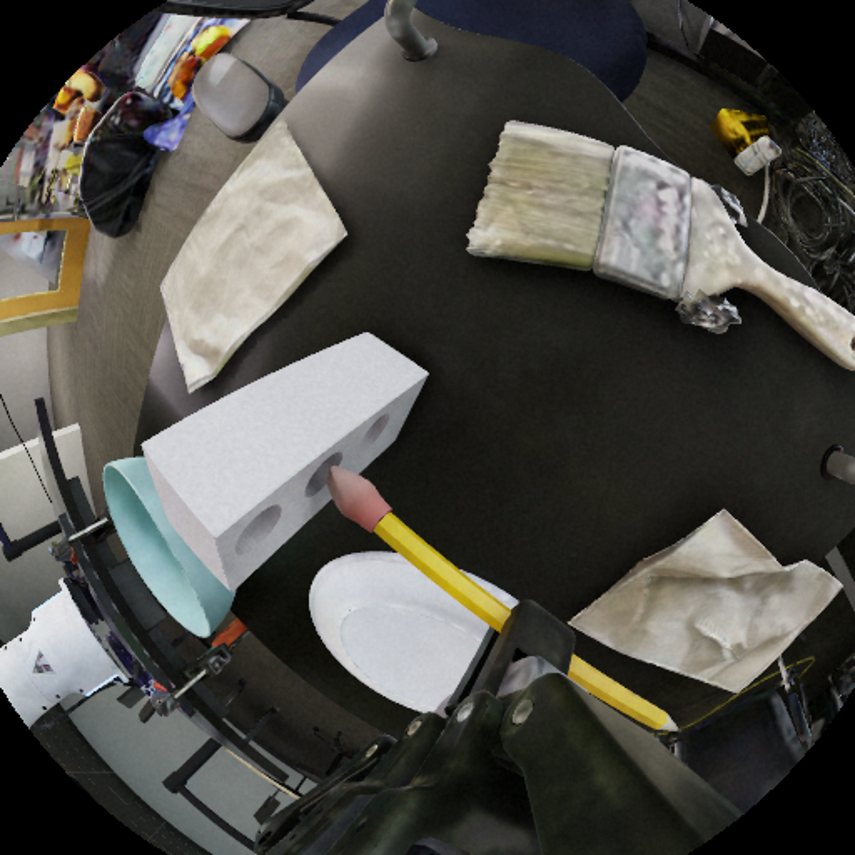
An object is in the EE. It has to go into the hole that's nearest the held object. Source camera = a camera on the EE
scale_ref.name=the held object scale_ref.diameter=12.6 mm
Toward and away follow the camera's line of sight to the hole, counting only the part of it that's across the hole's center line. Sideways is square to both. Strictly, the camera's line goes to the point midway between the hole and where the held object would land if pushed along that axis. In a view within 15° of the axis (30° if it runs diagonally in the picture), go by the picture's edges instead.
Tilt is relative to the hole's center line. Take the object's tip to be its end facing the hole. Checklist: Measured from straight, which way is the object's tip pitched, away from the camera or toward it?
The tip is pitched 3° away from the camera.

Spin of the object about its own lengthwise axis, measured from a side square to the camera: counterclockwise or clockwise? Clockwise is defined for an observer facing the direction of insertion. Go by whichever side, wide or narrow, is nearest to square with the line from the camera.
Clockwise

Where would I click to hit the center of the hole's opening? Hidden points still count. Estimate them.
[323, 475]

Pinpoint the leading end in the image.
[329, 473]

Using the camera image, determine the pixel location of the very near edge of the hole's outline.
[316, 469]

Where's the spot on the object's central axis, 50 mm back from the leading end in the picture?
[458, 585]

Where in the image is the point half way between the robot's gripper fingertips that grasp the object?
[532, 626]

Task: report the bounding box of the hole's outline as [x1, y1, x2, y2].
[304, 451, 342, 497]

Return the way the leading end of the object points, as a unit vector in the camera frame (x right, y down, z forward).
[-0.76, -0.61, 0.21]

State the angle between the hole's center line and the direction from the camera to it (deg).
73 degrees

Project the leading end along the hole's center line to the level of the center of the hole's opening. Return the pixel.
[326, 470]
